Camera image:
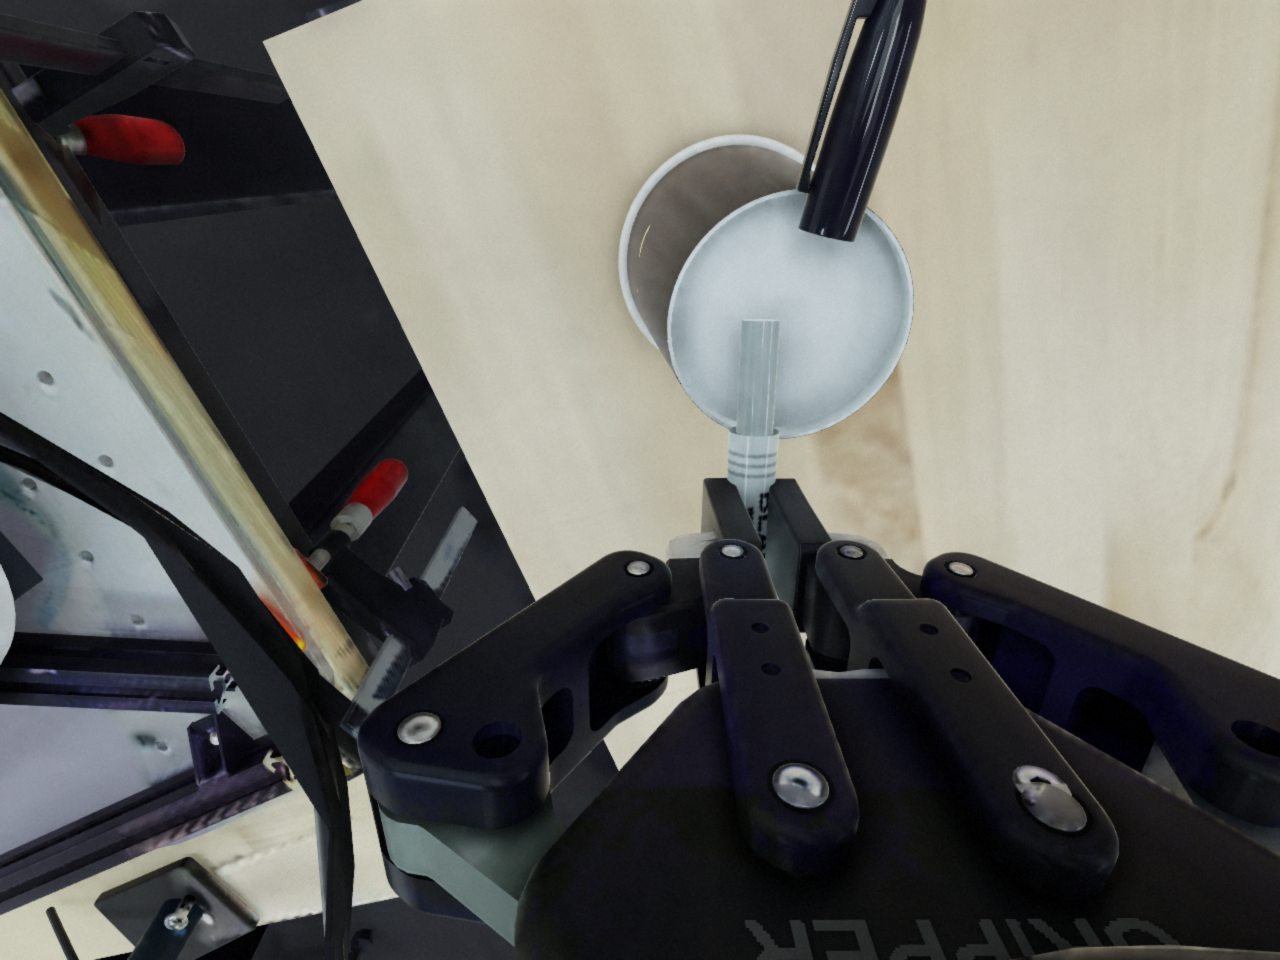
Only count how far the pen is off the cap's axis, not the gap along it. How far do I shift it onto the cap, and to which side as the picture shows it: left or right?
8.4 mm to the right
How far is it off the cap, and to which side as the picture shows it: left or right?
8.4 mm to the left
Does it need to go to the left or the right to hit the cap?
right
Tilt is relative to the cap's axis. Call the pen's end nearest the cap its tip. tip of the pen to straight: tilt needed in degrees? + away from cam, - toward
-7°
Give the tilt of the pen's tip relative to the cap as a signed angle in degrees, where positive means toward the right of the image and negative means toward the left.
-14°
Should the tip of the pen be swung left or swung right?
It should be swung right.
